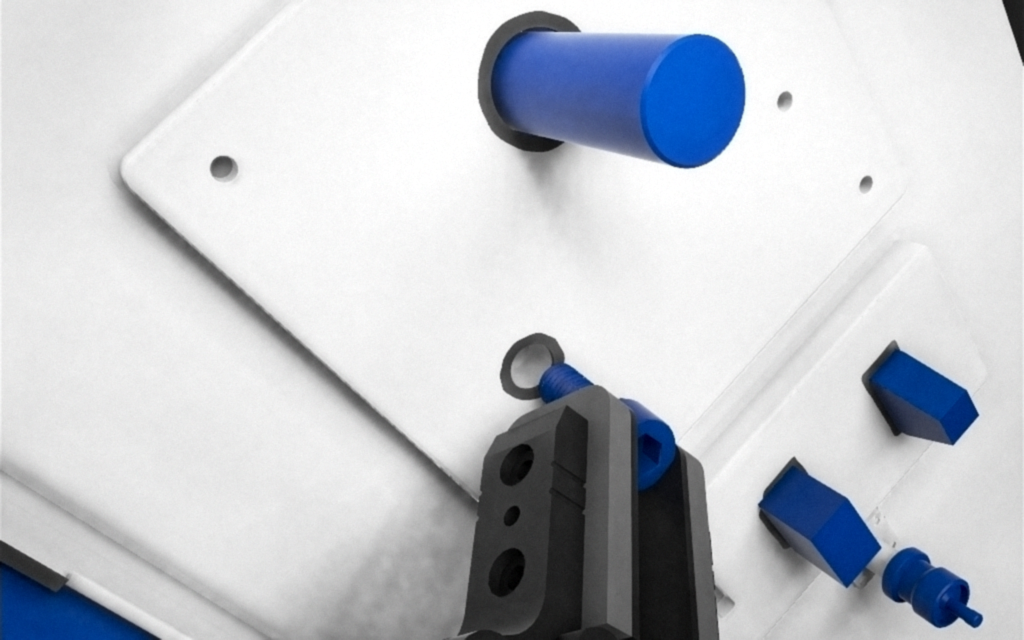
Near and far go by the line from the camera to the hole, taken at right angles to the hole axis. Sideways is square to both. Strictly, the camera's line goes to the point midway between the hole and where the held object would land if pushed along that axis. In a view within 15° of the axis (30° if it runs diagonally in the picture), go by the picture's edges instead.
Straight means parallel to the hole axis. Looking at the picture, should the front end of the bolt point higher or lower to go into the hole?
lower
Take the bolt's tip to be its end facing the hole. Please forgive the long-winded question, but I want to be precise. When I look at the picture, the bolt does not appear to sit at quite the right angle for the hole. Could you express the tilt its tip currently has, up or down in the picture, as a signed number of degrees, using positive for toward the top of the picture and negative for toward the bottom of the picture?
+3°
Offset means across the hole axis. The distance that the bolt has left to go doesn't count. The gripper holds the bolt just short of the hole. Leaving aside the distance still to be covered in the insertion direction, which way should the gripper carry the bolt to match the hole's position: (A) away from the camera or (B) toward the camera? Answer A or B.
B
